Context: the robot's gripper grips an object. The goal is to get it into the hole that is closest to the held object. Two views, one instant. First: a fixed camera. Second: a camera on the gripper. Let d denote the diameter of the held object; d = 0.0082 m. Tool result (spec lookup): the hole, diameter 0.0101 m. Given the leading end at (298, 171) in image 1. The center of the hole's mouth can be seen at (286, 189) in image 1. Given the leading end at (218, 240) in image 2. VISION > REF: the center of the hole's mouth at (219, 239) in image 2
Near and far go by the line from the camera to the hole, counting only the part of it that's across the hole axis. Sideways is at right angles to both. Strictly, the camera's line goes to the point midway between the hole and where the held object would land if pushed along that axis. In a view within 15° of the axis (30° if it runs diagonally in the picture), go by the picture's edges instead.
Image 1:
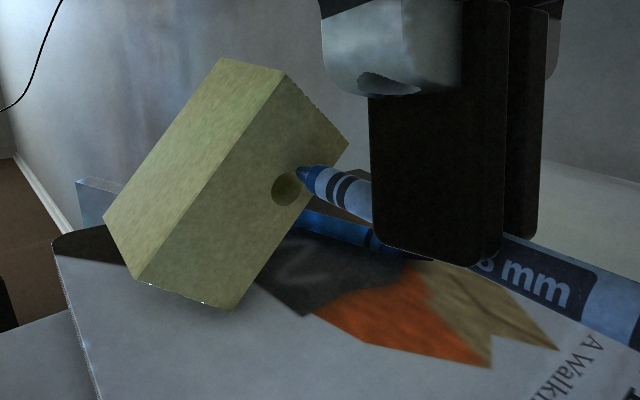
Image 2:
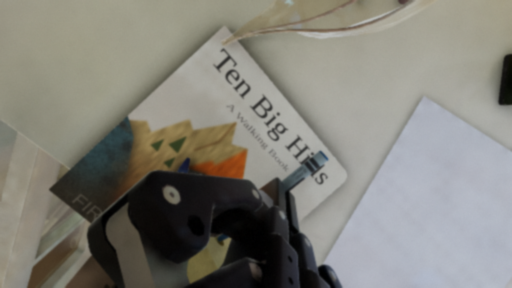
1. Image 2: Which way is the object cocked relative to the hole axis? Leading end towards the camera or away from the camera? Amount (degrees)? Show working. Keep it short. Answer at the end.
If it were straight, the object would be seen about 68° from end-on
It's seen about 64° from end-on
Its back end leans 68 - 64 = 4° towards the camera, so its leading end points away from the camera
=> Away, 4°
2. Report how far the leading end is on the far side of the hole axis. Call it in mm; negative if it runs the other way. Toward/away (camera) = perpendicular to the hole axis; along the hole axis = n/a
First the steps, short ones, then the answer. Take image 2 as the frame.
Image 2: leading end at (218, 240), hole at (219, 239)
Image 1: leading end at (298, 171), hole at (286, 189)
Let g be the gap along the axis, d the offset away from image 2's camera, and s the offset downward in image 2
s ≈ -0.1 mm
In image 2 it looks -0.8 mm out along the axis: 0.93 g + 0.37 d = -0.8
In image 1 it looks -5.9 mm across the axis (down is positive): 0.98 d + 0.22 s = -5.9
Solving: g = 1.5 mm, d = -6.0 mm
=> -6.0
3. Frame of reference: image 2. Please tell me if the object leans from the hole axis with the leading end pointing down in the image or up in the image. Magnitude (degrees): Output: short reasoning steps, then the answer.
Leading end at (218, 240)
50 mm back along its center line: (275, 194)
If it were straight, that would be at (274, 192)
The difference has a component of 1.6 px down in the image
At about 1.54 px/mm, that's 1.6 / 1.54 = 1.0 mm
Its back end leans asin(1.0 / 50) = 1° that way, so its leading end points up in the image
=> Up, 1°
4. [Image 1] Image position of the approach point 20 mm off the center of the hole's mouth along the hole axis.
(331, 217)
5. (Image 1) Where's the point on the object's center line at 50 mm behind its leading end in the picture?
(457, 239)
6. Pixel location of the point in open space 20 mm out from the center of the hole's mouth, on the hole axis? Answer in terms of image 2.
(240, 221)
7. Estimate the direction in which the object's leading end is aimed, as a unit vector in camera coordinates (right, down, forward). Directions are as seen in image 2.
[-0.76, 0.64, 0.10]
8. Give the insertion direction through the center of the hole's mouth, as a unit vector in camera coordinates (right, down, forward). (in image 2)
[-0.76, 0.65, 0.03]
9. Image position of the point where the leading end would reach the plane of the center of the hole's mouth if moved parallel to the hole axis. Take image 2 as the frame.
(216, 241)
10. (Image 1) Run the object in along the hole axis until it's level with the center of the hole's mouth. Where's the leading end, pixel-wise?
(295, 169)
